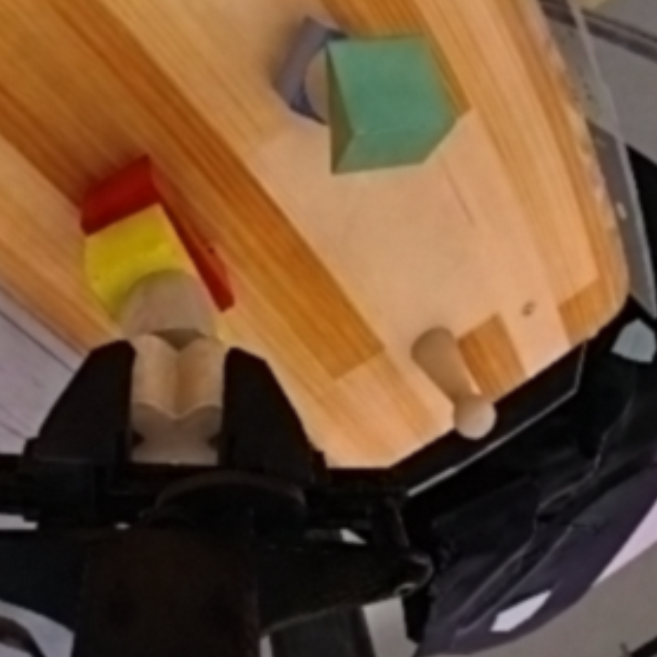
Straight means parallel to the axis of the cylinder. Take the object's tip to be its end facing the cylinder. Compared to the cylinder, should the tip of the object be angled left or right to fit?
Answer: Left.
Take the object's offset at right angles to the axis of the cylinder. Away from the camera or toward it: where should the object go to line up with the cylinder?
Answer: Away from it
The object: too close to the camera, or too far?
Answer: Too close
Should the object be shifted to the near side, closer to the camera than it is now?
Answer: No
